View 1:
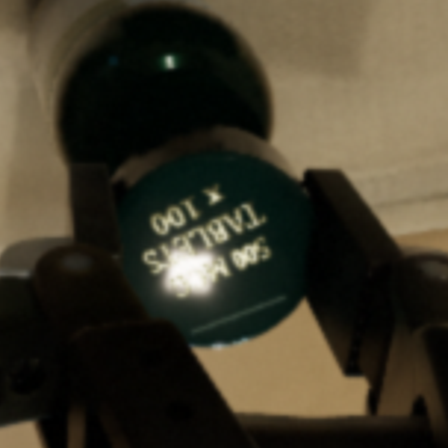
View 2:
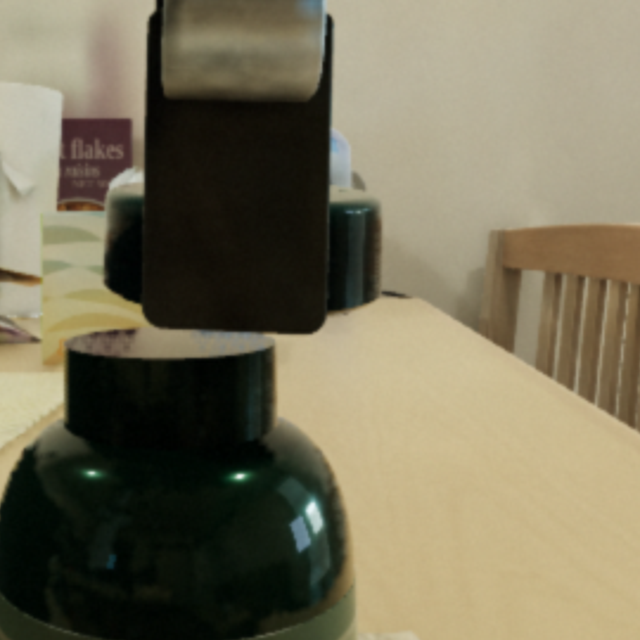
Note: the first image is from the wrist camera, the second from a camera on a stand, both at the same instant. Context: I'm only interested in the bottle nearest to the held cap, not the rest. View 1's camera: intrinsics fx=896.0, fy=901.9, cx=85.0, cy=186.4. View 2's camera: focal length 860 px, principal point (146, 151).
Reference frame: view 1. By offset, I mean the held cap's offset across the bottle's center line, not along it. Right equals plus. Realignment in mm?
-1 mm
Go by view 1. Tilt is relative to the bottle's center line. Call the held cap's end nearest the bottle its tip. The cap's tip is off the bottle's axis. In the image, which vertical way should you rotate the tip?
Down
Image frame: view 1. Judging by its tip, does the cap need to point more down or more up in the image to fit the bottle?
down
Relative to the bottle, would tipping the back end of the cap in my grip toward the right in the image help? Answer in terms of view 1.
Yes
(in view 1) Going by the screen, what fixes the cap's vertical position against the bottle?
Bring it higher
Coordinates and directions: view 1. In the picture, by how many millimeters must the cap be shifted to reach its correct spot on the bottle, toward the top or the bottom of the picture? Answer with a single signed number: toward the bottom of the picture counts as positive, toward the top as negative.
-10 mm
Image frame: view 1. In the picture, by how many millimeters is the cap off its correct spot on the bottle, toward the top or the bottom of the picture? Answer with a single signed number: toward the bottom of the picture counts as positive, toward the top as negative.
+10 mm
